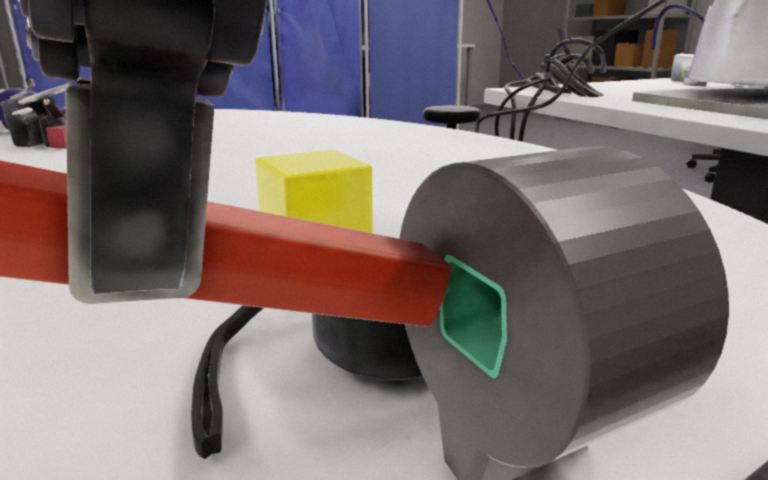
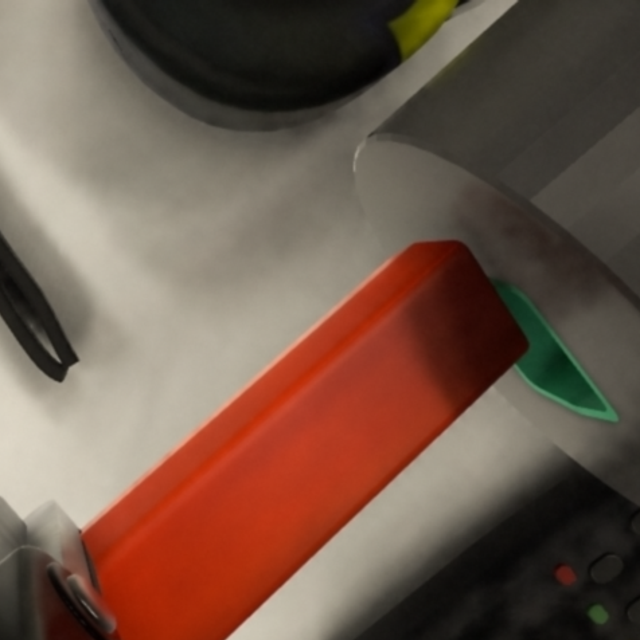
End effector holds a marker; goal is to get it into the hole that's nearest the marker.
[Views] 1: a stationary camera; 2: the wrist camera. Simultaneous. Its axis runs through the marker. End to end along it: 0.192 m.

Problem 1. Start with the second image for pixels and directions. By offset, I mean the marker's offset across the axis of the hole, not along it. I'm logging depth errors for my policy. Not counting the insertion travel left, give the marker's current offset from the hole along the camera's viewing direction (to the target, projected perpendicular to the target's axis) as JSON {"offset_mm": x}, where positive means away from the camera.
{"offset_mm": -8.3}
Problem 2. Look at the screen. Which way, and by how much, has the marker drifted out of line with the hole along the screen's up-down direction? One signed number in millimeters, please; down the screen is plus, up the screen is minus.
-10.6 mm
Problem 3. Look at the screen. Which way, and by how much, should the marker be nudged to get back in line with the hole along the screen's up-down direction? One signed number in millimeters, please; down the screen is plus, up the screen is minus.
+10.6 mm
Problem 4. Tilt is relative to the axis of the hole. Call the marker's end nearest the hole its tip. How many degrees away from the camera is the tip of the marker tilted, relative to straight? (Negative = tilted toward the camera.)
19°
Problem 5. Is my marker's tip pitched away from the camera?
Yes.
